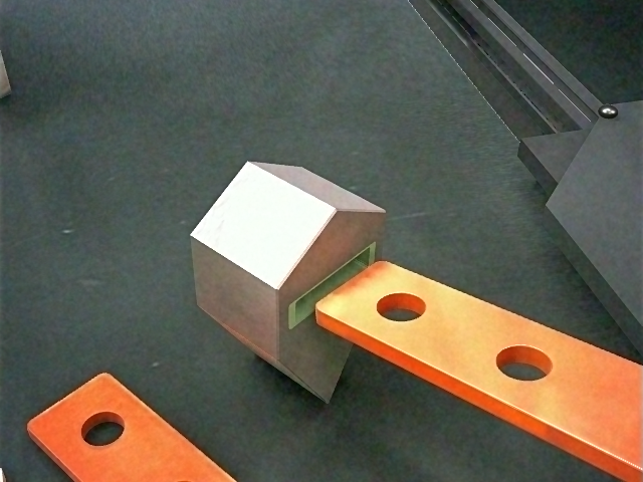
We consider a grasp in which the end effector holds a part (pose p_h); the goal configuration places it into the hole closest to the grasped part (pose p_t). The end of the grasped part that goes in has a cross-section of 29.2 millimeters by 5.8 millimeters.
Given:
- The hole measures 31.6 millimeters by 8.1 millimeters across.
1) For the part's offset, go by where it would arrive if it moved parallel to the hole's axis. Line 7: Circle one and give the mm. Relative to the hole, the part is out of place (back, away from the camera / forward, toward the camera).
Forward, toward the camera, 2 mm
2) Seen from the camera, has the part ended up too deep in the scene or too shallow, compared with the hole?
Too shallow
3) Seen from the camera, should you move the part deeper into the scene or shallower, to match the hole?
Deeper
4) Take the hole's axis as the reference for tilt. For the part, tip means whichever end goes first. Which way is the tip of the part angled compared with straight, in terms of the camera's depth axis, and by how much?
Away from the camera, 7°
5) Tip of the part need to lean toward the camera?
Yes
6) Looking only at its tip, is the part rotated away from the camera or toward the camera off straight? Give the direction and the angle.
Away from the camera, 7°
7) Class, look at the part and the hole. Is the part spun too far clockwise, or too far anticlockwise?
clockwise
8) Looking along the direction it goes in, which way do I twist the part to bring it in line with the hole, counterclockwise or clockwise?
Twist it 3° counterclockwise.
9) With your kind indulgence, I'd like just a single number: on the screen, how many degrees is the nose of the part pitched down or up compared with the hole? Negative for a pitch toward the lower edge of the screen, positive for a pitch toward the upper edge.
-5°
